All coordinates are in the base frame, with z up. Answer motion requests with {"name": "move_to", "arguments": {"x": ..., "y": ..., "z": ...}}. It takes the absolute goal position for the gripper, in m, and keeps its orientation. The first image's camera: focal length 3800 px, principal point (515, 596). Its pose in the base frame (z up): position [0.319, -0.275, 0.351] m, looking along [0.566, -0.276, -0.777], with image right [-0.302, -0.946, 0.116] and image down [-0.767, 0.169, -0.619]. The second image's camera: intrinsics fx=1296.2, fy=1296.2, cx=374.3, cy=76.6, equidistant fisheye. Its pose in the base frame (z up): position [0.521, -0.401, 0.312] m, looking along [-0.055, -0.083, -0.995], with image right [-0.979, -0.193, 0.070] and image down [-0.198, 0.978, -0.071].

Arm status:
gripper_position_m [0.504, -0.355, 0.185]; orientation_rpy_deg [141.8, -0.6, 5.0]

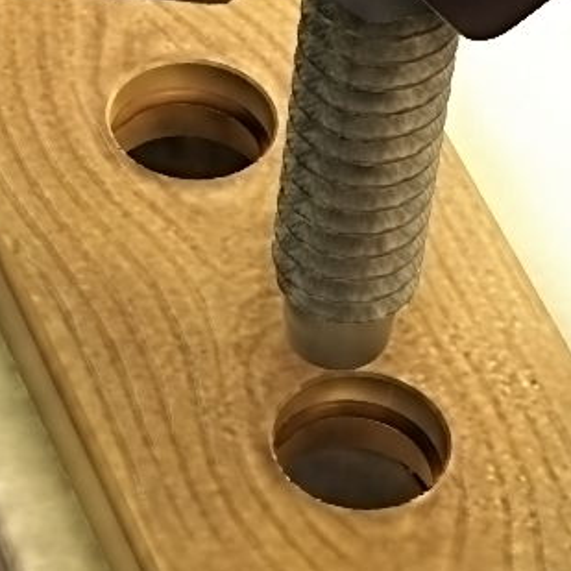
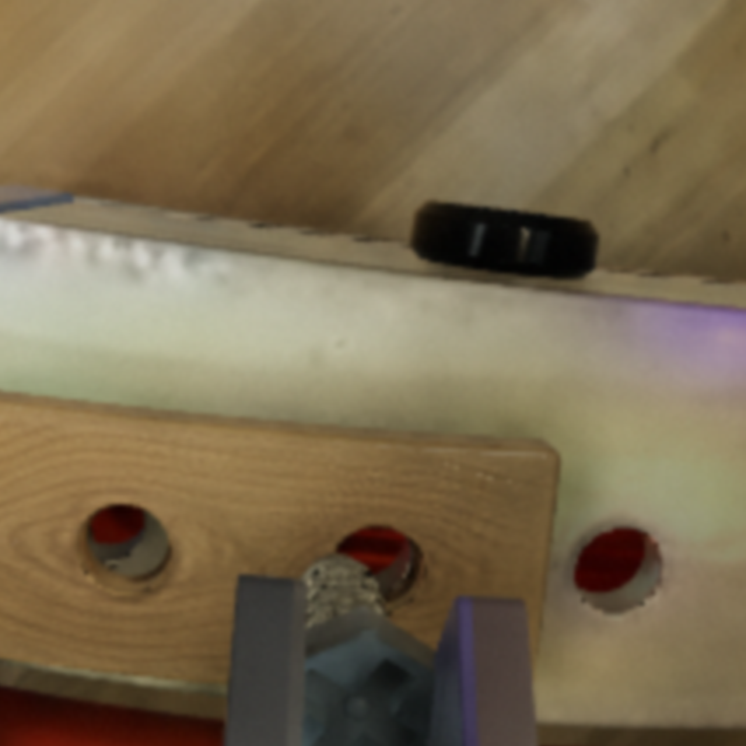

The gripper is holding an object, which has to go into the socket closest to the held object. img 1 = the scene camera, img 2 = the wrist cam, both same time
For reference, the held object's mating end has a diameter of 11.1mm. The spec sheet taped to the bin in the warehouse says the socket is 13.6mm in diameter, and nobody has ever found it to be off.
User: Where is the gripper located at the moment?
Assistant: [0.504, -0.355, 0.185]
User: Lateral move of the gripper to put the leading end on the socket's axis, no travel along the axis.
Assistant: {"name": "move_to", "arguments": {"x": 0.498, "y": -0.356, "z": 0.185}}
